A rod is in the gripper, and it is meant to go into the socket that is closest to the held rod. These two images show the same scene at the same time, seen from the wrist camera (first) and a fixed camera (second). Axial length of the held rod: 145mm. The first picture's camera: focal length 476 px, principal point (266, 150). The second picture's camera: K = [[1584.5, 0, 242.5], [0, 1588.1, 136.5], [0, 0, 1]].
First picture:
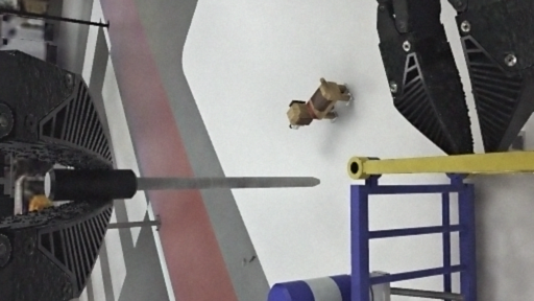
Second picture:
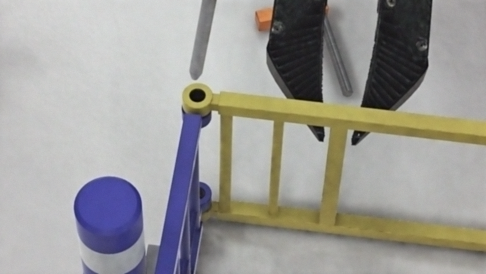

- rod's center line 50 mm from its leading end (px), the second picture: (207, 11)
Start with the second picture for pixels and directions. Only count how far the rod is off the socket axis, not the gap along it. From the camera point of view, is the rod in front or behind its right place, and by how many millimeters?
In front, 8 mm
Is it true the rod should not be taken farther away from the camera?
No
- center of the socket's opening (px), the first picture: (354, 167)
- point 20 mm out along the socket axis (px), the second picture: (197, 70)
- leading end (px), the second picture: (194, 77)
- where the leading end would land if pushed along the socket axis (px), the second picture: (195, 110)
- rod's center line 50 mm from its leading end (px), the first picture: (246, 182)
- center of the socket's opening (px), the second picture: (197, 95)
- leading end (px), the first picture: (318, 181)
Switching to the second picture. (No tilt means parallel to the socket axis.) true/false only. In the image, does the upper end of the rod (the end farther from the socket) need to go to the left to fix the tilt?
true
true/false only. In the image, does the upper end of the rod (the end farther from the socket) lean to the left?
false
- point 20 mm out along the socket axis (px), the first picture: (328, 167)
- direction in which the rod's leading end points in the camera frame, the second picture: [-0.13, 0.51, 0.85]
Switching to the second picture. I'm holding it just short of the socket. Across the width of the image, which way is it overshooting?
To the left.
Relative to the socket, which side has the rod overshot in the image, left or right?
Left
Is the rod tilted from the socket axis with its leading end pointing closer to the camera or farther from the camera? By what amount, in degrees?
farther, 1°
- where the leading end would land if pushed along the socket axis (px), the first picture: (354, 181)
